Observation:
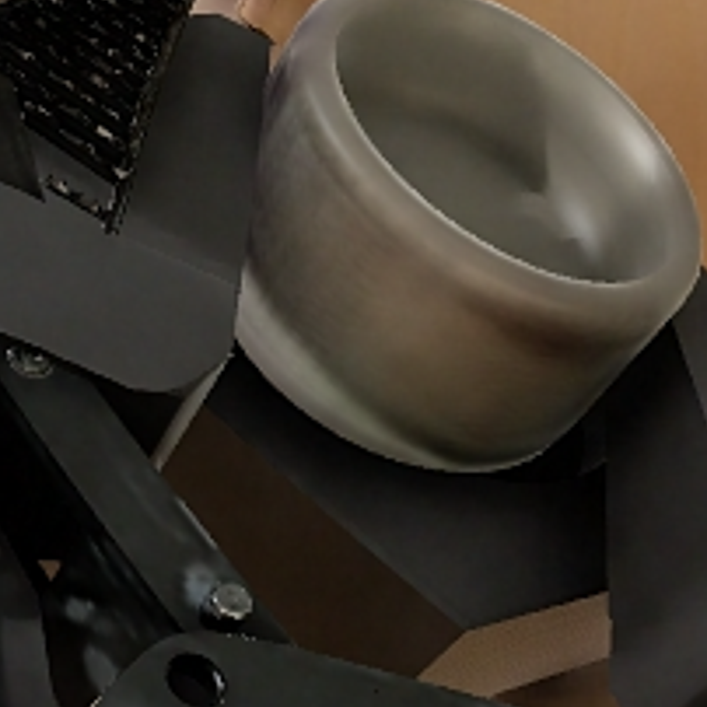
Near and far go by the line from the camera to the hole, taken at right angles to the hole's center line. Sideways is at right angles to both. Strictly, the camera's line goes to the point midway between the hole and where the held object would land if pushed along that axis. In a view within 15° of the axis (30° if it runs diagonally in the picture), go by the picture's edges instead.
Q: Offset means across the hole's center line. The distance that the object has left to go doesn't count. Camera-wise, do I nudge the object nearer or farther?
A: farther
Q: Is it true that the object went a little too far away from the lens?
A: No
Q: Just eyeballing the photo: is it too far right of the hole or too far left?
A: It's too far left.
